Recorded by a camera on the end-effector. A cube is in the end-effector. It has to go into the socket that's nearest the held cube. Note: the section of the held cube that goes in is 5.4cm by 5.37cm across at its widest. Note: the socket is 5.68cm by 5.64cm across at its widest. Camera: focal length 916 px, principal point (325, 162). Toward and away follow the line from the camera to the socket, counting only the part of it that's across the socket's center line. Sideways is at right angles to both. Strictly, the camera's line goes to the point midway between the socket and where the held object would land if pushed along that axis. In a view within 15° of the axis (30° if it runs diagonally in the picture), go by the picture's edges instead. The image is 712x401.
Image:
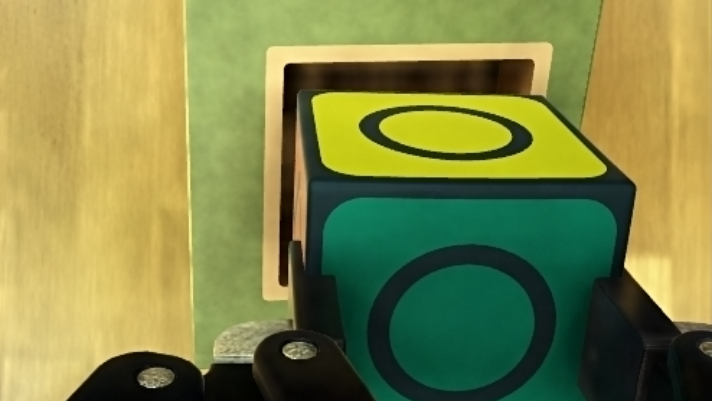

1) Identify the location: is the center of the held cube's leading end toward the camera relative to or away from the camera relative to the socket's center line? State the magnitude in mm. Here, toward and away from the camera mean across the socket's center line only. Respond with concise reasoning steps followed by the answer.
Leading end at (413, 205), socket at (402, 177)
Gap along the axis ≈ 8.2 mm
Pushed straight in, it lands at (404, 189)
Its miss has a component of 11.4 px away from the camera
Scale that way ≈ 3.72 px/mm
Offset = 11.4 / 3.72 = 3.1 mm
=> Away, 3.1 mm
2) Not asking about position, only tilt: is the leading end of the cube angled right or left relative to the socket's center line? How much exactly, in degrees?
Right, 3 degrees
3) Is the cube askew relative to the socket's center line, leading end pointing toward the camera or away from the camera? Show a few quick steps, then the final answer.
Leading end at (413, 205)
50 mm back along its center line: (456, 315)
If it were straight, that would be at (485, 340)
The difference has a component of 32.8 px toward the camera
At about 4.49 px/mm, that's 32.8 / 4.49 = 7.3 mm
Its rear end leans asin(7.3 / 50) = 8° that way, so its leading end points away from the camera
=> Away
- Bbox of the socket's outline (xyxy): [278, 58, 536, 287]
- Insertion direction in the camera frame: [-0.17, -0.43, 0.89]
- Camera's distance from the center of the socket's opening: 21.2 cm
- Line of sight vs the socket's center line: 30 degrees
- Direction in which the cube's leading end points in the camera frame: [-0.06, -0.34, 0.94]
